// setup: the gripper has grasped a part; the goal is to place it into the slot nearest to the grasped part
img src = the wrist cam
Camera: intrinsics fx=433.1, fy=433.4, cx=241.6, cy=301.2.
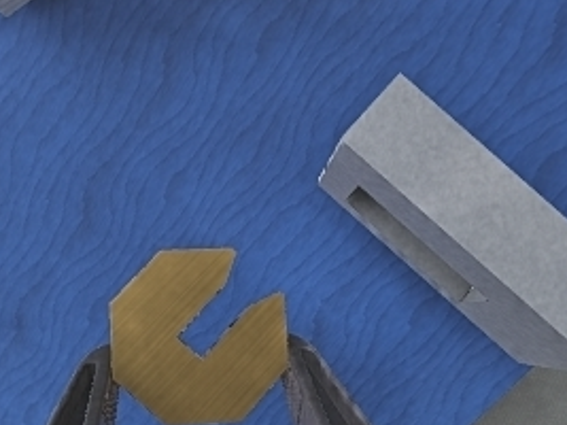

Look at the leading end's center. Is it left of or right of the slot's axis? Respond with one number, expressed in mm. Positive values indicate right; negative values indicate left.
-27.0

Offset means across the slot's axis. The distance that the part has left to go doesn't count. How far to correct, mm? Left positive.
-27.0 mm

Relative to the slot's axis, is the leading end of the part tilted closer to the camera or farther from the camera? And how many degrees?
6 degrees farther

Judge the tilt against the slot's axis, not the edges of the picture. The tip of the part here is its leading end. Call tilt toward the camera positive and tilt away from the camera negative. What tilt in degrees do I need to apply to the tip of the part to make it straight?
+6°

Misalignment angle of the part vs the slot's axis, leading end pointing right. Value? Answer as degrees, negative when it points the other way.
-1

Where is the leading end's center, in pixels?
[254, 275]

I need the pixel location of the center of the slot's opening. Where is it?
[412, 247]

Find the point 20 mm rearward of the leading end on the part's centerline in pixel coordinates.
[205, 330]

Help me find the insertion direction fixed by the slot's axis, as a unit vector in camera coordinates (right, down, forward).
[0.67, -0.74, 0.03]

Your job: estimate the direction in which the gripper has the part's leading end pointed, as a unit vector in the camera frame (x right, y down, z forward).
[0.66, -0.74, 0.14]

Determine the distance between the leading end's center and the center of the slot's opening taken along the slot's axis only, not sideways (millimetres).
35.2

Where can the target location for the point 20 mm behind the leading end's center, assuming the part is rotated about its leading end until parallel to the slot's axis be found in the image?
[205, 329]

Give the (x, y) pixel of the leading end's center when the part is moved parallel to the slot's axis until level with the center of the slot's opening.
[340, 180]
